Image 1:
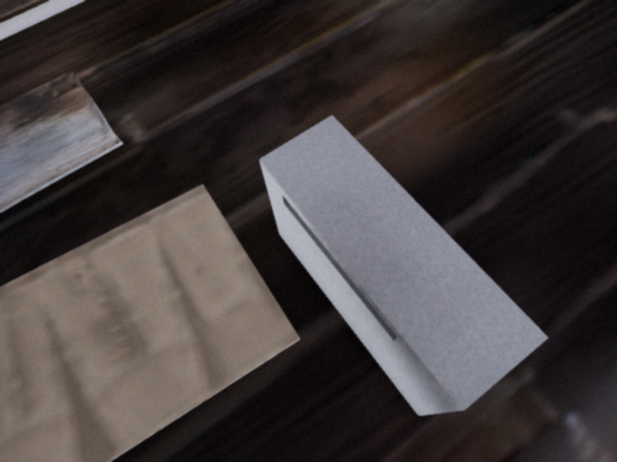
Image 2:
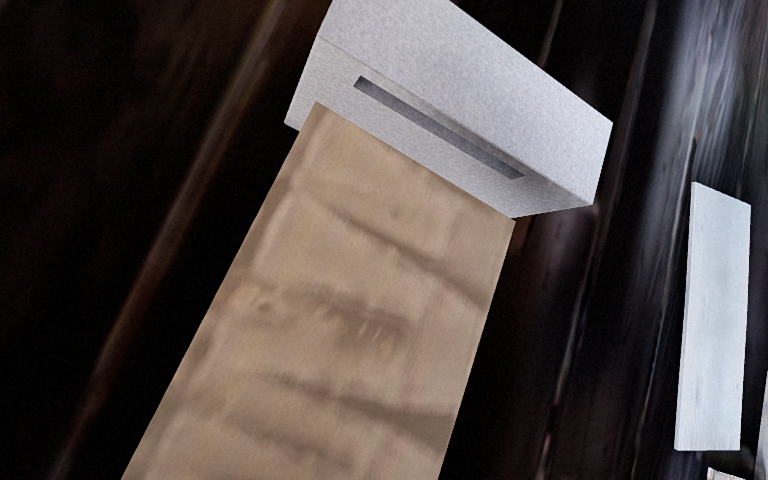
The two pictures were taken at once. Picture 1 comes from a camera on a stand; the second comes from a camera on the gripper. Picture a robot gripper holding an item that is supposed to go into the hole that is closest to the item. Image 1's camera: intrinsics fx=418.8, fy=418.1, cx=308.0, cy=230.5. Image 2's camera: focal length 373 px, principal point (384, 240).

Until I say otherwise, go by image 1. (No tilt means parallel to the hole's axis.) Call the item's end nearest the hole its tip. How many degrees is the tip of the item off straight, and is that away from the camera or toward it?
2°, away from the camera
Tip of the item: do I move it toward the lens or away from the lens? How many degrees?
Toward the lens, 2°
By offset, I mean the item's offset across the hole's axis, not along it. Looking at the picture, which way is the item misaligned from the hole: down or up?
Up
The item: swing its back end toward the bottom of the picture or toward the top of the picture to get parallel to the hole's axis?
Down
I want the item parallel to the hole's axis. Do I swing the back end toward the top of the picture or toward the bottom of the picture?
Down
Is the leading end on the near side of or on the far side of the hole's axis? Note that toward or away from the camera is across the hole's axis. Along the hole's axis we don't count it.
Near side
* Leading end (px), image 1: (247, 255)
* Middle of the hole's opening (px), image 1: (334, 263)
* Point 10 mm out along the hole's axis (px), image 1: (313, 278)
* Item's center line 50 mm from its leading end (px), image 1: (98, 339)
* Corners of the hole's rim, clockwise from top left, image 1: (282, 194), (397, 336), (394, 341), (284, 203)
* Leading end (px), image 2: (423, 168)
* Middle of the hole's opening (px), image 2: (444, 133)
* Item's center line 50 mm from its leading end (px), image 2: (351, 351)
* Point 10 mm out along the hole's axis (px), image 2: (435, 158)
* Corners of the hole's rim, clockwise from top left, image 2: (360, 75), (525, 175), (511, 180), (352, 86)
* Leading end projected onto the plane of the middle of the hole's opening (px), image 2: (453, 85)
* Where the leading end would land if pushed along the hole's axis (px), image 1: (313, 211)
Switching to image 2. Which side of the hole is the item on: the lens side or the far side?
the lens side
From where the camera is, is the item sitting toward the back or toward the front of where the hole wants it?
front
